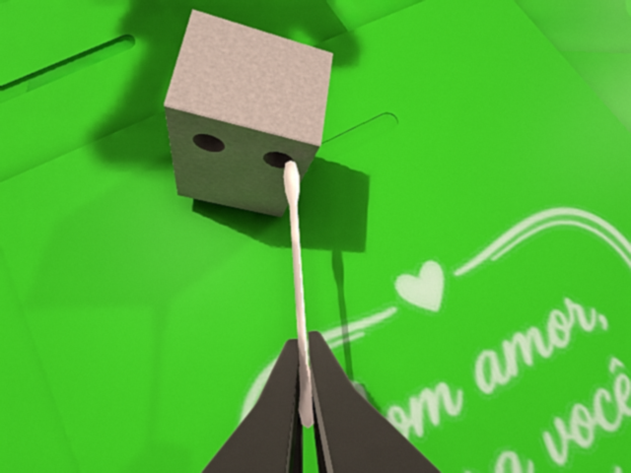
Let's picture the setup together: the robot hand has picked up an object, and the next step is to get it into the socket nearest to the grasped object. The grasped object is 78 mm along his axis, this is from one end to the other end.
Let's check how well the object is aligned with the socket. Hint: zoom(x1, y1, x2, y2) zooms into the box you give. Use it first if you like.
zoom(200, 110, 350, 260)
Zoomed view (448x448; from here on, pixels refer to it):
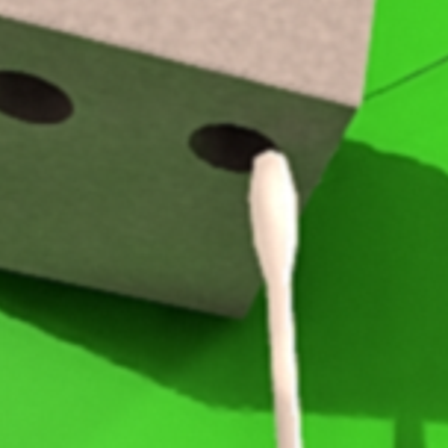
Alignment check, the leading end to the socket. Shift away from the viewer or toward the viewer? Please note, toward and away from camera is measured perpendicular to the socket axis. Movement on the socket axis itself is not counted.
Away
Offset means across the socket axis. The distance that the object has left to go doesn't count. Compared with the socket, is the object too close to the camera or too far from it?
Too close
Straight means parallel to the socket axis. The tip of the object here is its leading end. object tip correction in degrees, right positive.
11.2
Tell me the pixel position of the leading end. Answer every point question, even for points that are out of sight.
(269, 150)
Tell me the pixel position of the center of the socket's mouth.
(234, 149)
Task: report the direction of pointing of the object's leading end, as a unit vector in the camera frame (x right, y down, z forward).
[-0.08, -0.94, 0.32]
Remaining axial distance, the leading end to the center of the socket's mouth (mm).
1.5 mm
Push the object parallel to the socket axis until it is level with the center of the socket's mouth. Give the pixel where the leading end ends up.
(271, 138)
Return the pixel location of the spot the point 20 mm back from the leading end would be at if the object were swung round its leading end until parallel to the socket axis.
(242, 321)
